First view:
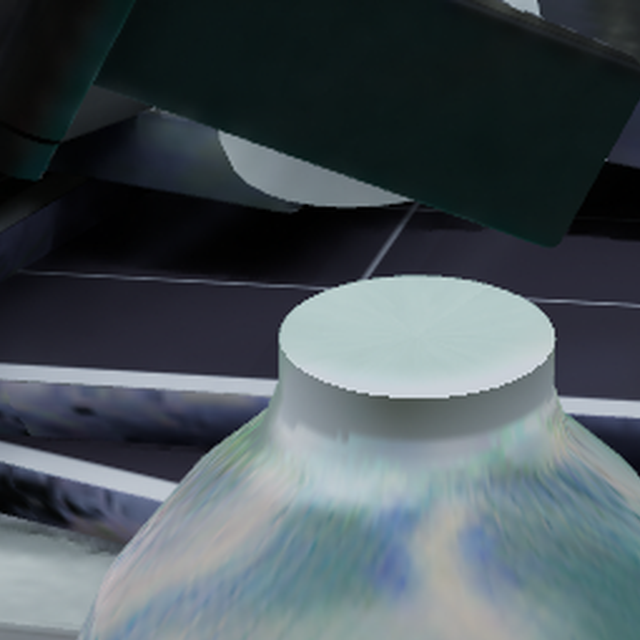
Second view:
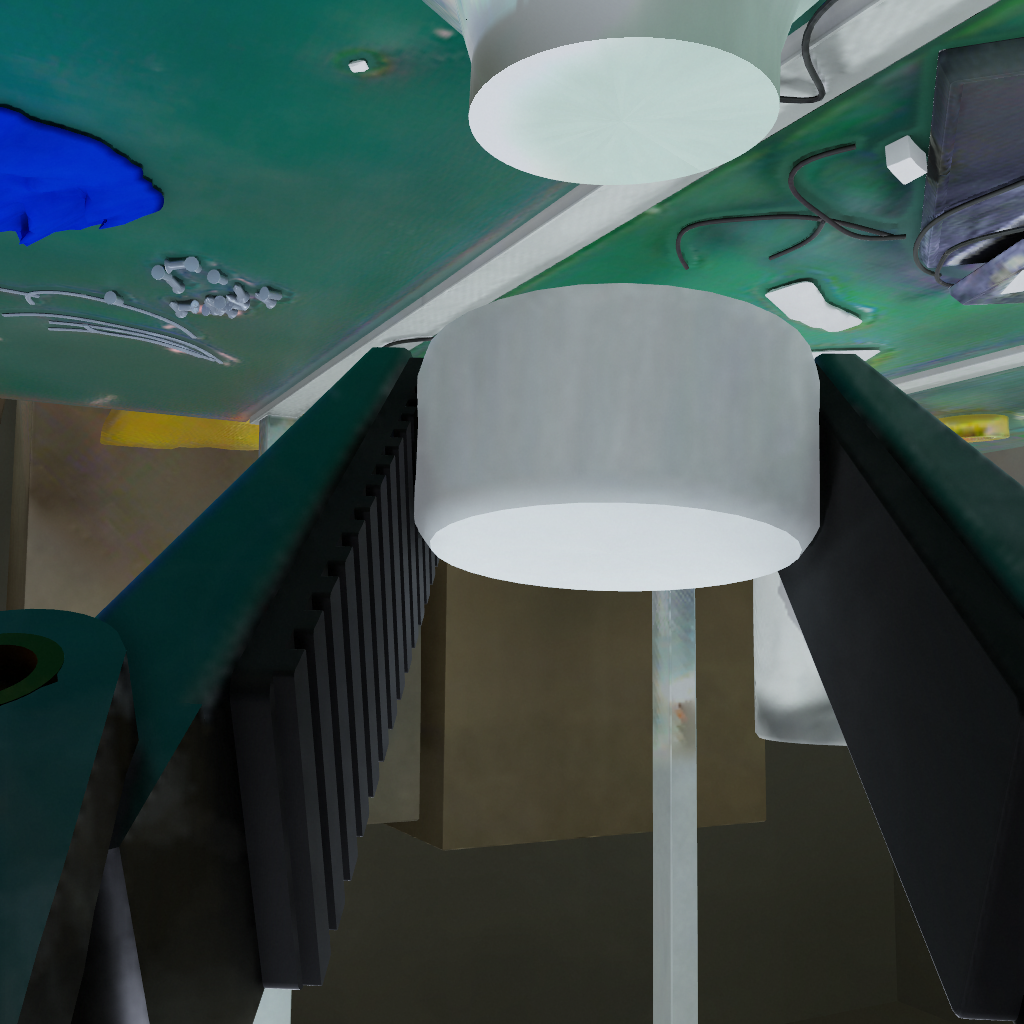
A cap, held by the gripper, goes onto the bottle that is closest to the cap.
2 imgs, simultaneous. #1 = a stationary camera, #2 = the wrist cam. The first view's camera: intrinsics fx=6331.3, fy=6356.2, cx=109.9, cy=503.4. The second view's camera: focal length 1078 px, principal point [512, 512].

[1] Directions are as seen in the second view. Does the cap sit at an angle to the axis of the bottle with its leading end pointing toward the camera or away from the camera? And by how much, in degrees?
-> Away, 9°

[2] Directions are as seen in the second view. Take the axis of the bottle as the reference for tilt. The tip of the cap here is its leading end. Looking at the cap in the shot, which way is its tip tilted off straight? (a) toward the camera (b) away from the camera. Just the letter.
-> b

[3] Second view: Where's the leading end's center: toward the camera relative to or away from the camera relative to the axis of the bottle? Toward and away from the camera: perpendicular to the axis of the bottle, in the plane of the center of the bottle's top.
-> Toward

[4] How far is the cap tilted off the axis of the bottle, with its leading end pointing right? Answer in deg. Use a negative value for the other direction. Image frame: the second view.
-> 1

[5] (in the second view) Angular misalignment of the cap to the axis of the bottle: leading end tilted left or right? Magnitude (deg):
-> Right, 1°
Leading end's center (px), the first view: [388, 123]
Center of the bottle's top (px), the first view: [417, 335]
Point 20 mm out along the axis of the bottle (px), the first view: [417, 168]
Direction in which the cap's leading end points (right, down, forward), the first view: [0.17, 0.84, 0.52]
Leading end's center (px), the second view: [615, 373]
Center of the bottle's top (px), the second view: [622, 121]
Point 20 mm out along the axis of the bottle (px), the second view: [622, 320]
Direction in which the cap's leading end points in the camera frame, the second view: [0.04, -0.96, 0.27]
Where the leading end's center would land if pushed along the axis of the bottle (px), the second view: [614, 103]
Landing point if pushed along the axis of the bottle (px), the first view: [387, 344]
